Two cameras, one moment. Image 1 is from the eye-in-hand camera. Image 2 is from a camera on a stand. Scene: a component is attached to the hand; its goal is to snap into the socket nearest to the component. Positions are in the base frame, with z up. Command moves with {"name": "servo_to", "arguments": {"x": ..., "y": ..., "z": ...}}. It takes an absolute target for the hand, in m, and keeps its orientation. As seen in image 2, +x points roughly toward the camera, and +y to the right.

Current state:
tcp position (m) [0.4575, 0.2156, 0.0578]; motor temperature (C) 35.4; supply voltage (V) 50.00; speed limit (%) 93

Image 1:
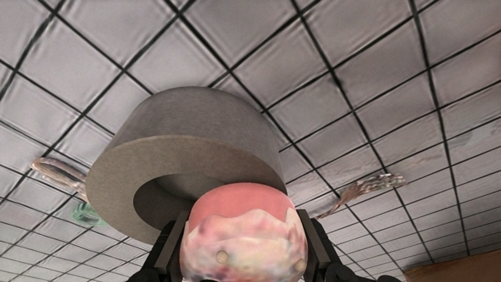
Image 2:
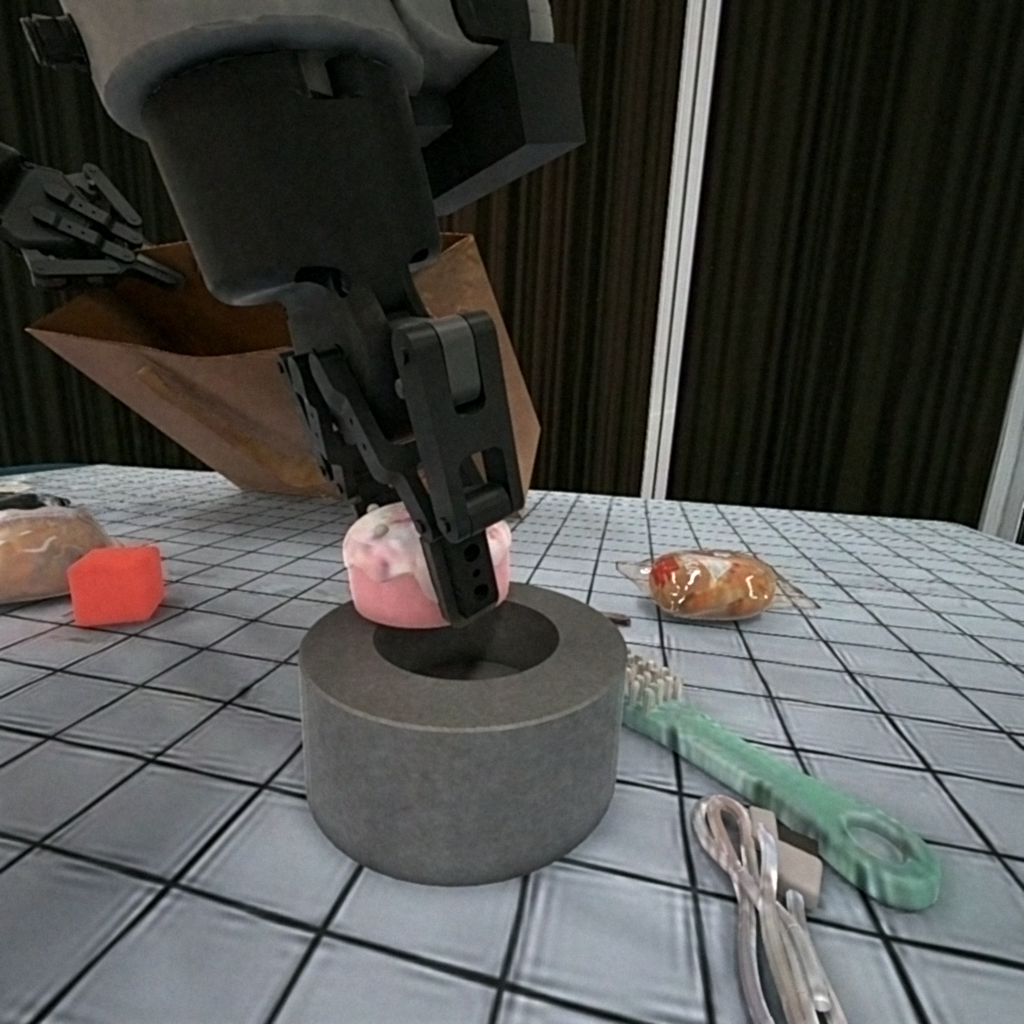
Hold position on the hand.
{"name": "servo_to", "arguments": {"x": 0.4575, "y": 0.2156, "z": 0.0578}}
